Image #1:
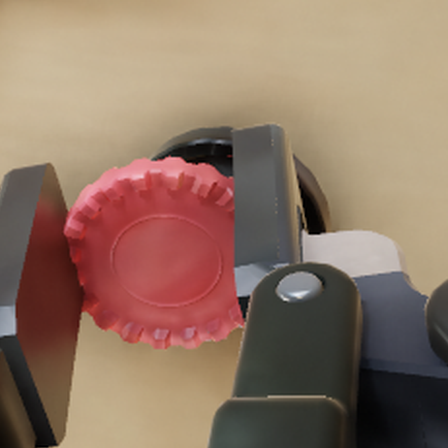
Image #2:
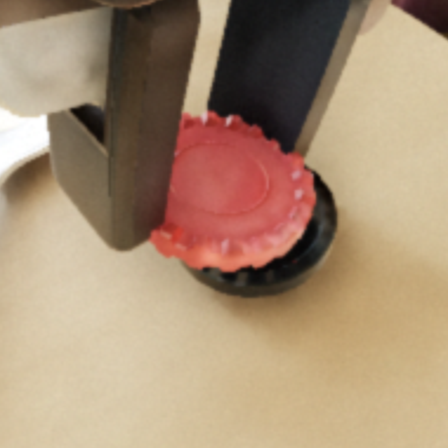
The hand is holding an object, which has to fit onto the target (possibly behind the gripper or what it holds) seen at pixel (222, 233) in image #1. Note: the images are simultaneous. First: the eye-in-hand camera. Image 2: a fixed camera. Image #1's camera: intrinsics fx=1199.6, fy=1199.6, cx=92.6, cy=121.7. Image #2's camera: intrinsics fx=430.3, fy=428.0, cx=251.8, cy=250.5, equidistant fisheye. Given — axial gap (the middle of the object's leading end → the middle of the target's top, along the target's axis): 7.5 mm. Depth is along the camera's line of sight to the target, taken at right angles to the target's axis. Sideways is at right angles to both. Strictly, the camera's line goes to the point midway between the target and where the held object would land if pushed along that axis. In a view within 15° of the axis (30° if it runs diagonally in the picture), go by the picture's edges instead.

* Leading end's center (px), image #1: (167, 246)
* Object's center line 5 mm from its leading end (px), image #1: (166, 265)
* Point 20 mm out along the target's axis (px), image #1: (188, 304)
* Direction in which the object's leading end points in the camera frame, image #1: [0.11, -0.48, 0.87]
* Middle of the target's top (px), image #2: (252, 207)
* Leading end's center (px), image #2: (215, 192)
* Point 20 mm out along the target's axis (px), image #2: (252, 126)
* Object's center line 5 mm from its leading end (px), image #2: (220, 171)
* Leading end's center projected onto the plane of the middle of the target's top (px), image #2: (218, 219)
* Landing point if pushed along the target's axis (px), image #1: (181, 221)
